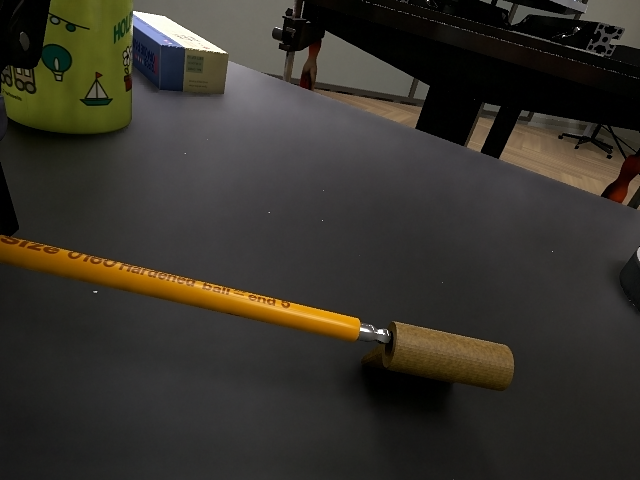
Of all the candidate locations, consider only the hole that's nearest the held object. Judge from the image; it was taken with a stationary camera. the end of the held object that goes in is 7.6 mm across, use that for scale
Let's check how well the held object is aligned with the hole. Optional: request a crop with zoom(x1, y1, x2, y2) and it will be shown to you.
zoom(310, 270, 430, 390)
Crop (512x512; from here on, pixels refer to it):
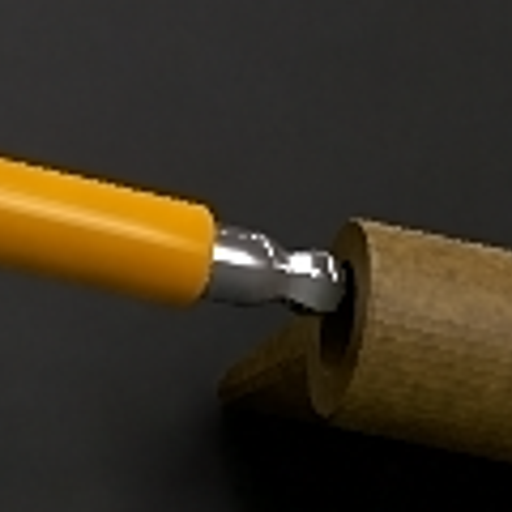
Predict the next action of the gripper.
Swing the held object's tail end 5.5 degrees further from the camera, pivoting on its leading end. Move the held object 2 mm toward the bottom of the picture and 2 mm further from the camera. Then slide it straight in.
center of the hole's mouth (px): (337, 317)
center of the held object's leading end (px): (336, 289)
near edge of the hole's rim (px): (353, 320)
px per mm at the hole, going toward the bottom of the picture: 13.2
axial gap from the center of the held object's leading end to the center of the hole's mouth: 1 mm
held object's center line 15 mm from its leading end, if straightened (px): (146, 249)
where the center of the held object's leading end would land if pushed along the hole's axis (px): (350, 292)
